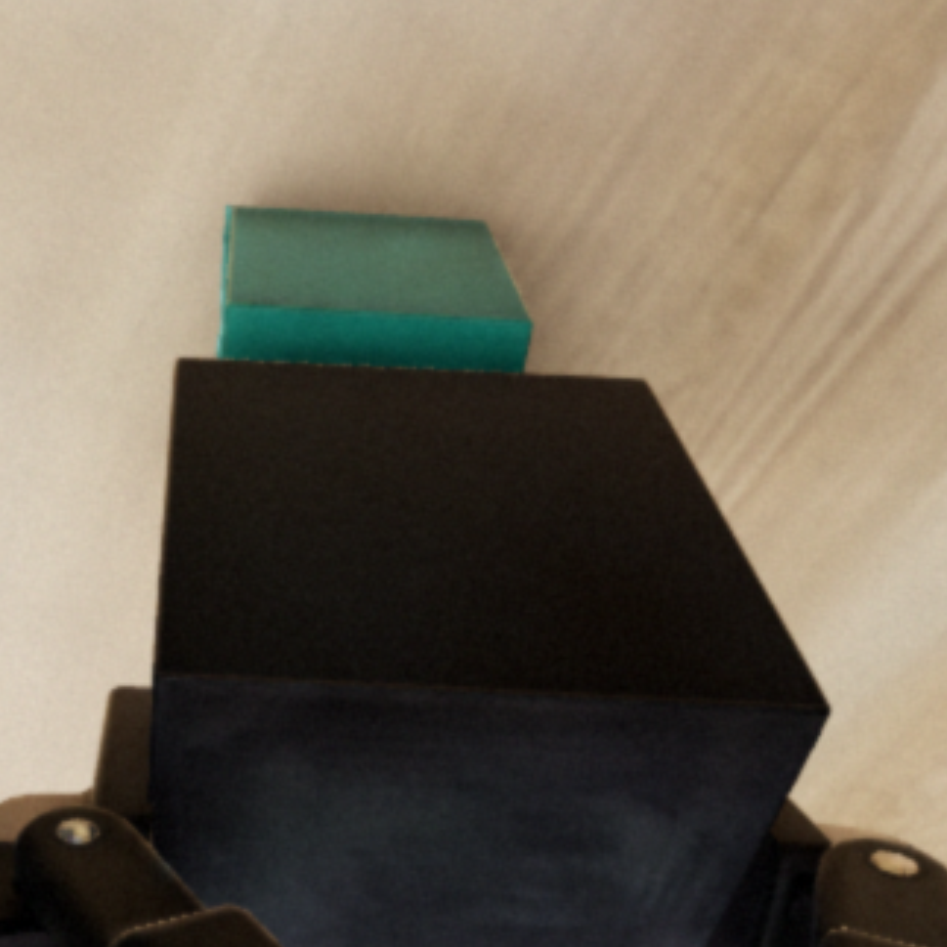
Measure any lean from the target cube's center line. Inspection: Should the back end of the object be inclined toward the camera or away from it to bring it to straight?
The back end should be inclined 4° toward the camera.

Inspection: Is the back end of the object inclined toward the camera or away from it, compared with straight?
The back end is inclined 4° away from the camera.

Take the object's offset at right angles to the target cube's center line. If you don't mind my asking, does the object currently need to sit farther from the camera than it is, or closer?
closer

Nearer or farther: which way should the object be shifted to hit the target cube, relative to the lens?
Nearer
